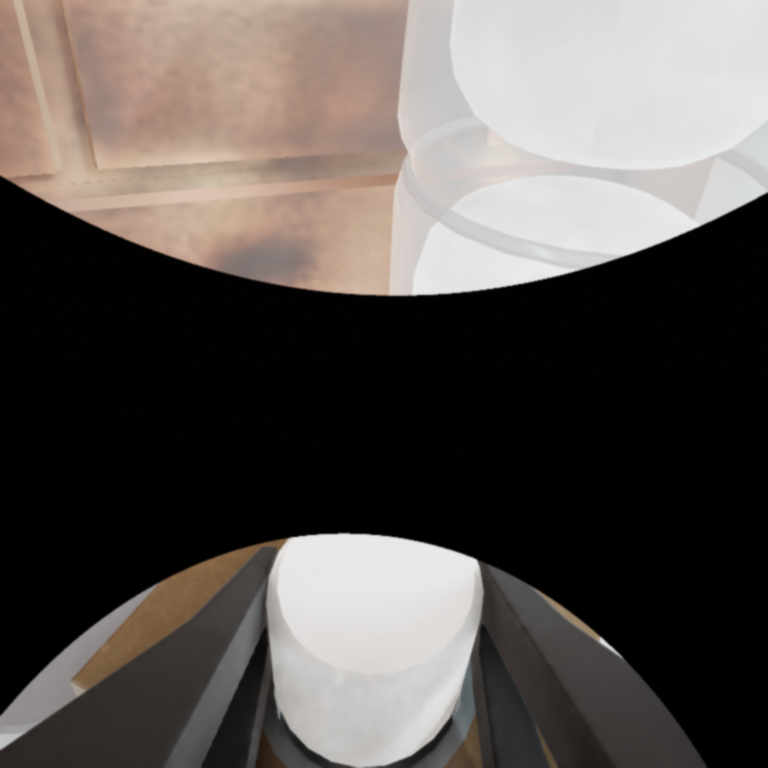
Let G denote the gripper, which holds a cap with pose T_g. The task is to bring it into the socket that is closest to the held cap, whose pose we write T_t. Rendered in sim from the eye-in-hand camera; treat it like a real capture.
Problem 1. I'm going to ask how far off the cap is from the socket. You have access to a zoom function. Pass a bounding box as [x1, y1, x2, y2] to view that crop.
[210, 408, 570, 768]
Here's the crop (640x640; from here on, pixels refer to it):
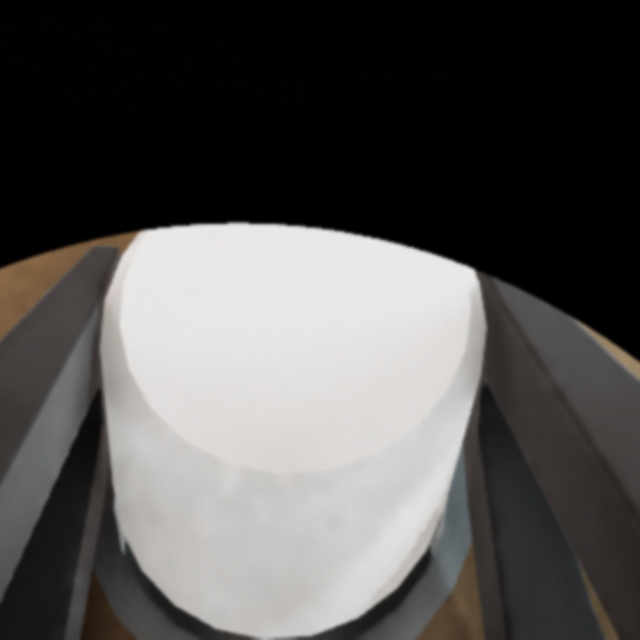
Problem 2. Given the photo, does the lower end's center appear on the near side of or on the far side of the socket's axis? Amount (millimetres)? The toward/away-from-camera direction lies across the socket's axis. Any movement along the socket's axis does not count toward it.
0.3 mm to the near side
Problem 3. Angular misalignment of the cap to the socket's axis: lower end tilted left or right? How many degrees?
1° left
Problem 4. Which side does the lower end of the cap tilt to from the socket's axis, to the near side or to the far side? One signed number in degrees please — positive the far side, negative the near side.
4
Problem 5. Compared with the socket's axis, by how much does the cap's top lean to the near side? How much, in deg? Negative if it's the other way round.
4
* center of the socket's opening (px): (283, 473)
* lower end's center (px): (283, 450)
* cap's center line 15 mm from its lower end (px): (289, 378)
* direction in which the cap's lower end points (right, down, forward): [-0.05, 0.75, 0.66]
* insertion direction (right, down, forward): [-0.05, 0.79, 0.61]
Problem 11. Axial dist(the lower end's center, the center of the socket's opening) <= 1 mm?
no
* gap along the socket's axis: 5.0 mm
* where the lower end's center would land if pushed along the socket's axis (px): (281, 475)
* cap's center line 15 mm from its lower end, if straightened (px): (288, 368)
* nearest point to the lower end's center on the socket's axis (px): (284, 448)
